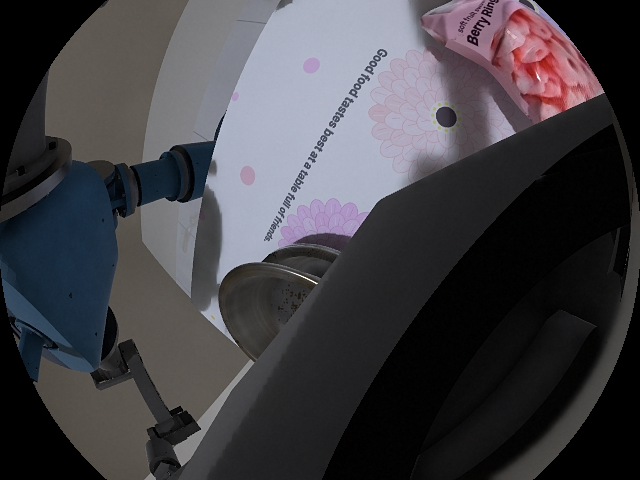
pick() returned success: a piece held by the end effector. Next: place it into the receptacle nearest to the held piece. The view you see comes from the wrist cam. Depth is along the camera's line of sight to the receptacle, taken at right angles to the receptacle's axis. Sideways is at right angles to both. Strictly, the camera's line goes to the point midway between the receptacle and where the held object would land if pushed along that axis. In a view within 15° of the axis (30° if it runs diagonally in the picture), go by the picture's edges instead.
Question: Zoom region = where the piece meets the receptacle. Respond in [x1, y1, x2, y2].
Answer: [260, 210, 490, 440]
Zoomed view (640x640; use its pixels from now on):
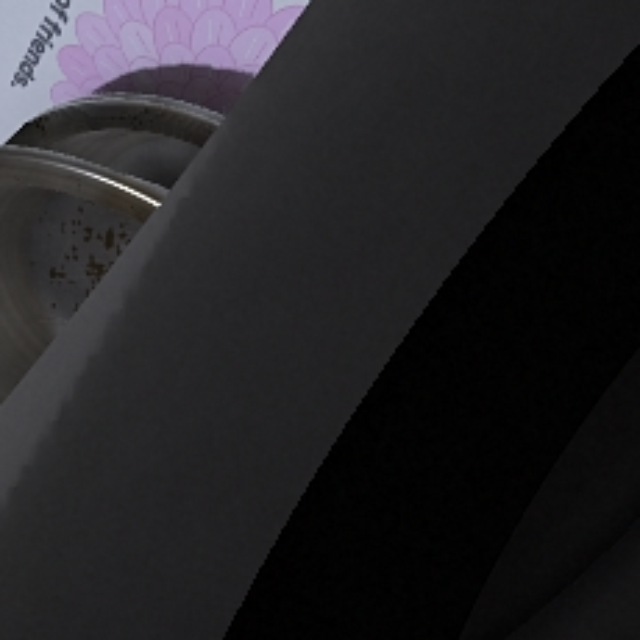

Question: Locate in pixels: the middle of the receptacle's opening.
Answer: (155, 297)

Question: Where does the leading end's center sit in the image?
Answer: (141, 289)

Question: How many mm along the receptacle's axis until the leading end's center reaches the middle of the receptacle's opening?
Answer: 7.2 mm

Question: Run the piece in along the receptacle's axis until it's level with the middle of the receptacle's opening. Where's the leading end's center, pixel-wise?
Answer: (148, 279)

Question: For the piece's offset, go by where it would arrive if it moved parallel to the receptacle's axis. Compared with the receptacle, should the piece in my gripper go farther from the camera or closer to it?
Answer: It should go farther from the camera.

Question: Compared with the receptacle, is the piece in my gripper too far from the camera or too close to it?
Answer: It's too close to the camera.

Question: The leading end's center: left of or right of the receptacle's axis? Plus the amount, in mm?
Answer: 7.0 mm left

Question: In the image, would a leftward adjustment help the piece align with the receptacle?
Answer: No
